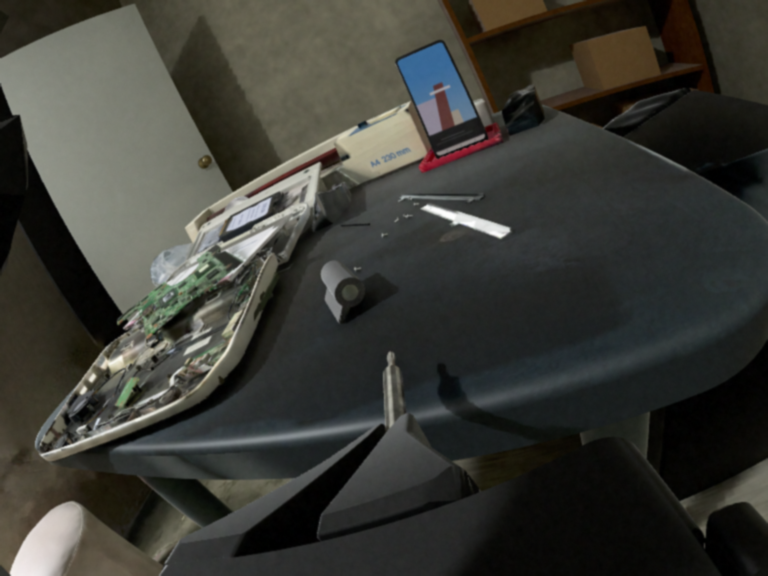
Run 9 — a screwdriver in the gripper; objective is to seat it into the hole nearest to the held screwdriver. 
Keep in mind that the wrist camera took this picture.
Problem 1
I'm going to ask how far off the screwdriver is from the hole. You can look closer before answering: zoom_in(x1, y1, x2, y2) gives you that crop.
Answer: zoom_in(290, 240, 460, 410)
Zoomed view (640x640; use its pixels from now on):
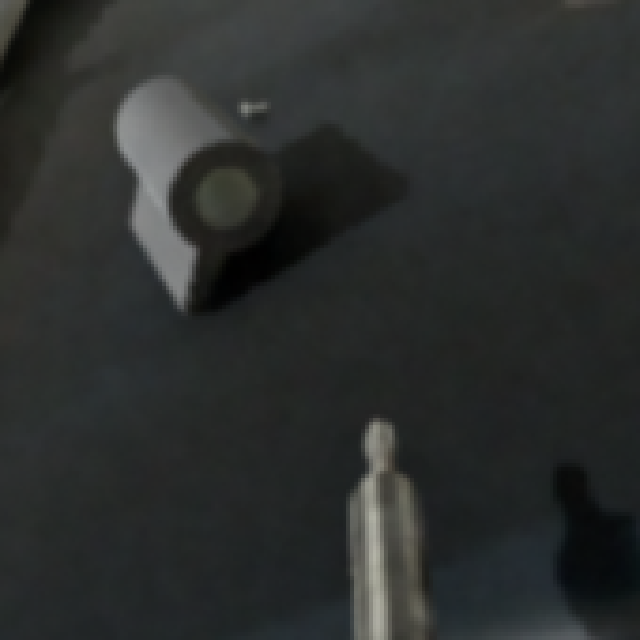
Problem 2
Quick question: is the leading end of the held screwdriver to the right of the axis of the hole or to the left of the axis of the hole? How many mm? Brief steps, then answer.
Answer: Leading end at (379, 423), hole at (226, 198)
Gap along the axis ≈ 82.6 mm
Pushed straight in, it lands at (203, 203)
Its miss has a component of 23.1 px to the left
Scale that way ≈ 6.13 px/mm
Offset = 23.1 / 6.13 = 3.8 mm
Answer: Left, 3.8 mm
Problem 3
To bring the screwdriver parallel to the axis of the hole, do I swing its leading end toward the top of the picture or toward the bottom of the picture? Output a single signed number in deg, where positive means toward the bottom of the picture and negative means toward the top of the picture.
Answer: 5
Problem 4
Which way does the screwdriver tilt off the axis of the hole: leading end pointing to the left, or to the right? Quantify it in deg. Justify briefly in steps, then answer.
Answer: Leading end at (379, 423)
30 mm back along its center line: (393, 593)
If it were straight, that would be at (489, 559)
The difference has a component of 91.3 px to the left
At about 10.32 px/mm, that's 91.3 / 10.32 = 8.8 mm
Its back end leans asin(8.8 / 30) = 17° that way, so its leading end points to the right
Answer: Right, 17°
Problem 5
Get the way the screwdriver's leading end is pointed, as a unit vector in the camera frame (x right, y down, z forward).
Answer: [-0.03, -0.38, 0.93]
